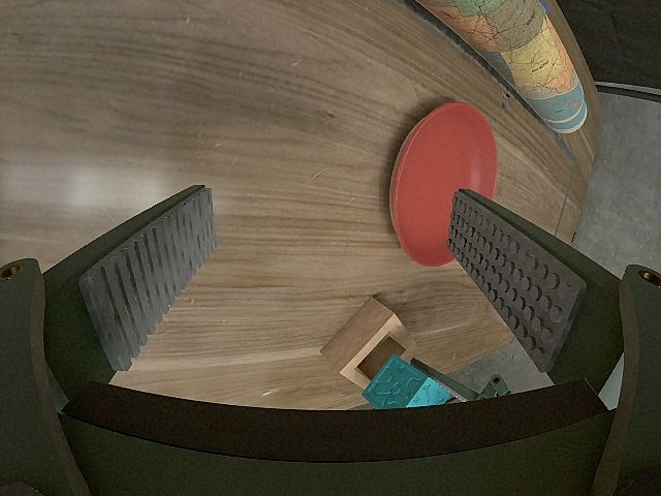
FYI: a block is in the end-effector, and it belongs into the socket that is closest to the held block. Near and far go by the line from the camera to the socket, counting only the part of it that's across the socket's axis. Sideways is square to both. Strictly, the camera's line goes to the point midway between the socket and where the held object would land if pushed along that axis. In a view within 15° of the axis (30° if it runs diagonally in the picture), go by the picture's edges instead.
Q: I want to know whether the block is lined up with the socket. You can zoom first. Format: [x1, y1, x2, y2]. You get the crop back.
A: [310, 280, 450, 420]
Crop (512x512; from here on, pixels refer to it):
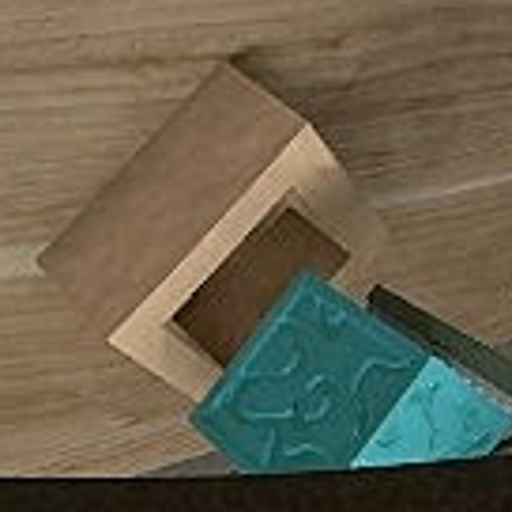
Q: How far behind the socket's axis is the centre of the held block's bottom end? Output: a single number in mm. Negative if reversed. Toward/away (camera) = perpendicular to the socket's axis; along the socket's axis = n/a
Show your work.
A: Leading end at (295, 376), socket at (263, 289)
Gap along the axis ≈ 28.0 mm
Pushed straight in, it lands at (232, 318)
Its miss has a component of 2.8 px toward the viewer
Scale that way ≈ 1.77 px/mm
Offset = 2.8 / 1.77 = 1.6 mm
Answer: -1.6
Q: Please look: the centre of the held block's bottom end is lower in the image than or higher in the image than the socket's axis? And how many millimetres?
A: lower, 12.2 mm
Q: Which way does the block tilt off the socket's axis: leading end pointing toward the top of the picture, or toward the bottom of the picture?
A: down
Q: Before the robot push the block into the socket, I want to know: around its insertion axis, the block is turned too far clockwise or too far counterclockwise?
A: Too far counterclockwise
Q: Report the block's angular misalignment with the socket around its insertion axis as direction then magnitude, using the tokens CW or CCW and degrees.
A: CCW 4
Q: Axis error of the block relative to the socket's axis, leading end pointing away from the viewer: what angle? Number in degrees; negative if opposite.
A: 12
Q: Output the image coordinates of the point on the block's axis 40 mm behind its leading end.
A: (389, 450)
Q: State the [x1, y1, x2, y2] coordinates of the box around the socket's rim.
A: [161, 183, 352, 382]
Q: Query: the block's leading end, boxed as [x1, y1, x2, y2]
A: [185, 267, 392, 473]
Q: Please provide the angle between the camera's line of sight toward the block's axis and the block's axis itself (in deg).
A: 51°
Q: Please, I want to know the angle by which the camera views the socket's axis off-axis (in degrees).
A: 59°
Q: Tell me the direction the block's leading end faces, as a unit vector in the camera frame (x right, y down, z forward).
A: [-0.46, -0.17, 0.87]
